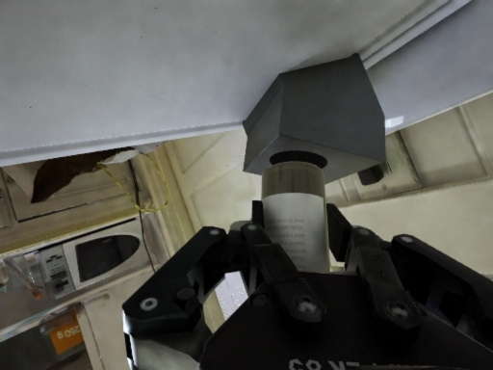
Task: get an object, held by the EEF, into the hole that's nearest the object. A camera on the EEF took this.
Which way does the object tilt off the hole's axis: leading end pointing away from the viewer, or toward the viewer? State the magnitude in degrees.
Away, 5°
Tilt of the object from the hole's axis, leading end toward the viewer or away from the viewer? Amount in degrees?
Away, 5°
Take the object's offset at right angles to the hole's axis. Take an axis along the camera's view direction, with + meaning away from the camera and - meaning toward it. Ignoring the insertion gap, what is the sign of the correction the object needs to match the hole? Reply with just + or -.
+
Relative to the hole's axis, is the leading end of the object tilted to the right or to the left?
Left
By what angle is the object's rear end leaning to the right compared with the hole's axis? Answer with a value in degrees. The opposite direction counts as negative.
5
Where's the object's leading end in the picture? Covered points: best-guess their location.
(292, 173)
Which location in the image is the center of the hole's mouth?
(297, 162)
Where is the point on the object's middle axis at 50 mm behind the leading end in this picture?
(293, 244)
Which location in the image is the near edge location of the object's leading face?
(292, 160)
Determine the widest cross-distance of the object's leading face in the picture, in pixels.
61 px
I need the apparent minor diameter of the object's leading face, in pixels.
24 px
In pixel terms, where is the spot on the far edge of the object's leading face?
(291, 183)
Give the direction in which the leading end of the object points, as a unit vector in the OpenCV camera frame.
[0.05, -0.94, 0.35]
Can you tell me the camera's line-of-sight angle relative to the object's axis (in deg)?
67°
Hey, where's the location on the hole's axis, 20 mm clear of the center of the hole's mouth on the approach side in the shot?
(295, 186)
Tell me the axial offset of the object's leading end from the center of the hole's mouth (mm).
16.1 mm
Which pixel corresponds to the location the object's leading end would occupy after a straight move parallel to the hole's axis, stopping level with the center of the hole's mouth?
(293, 152)
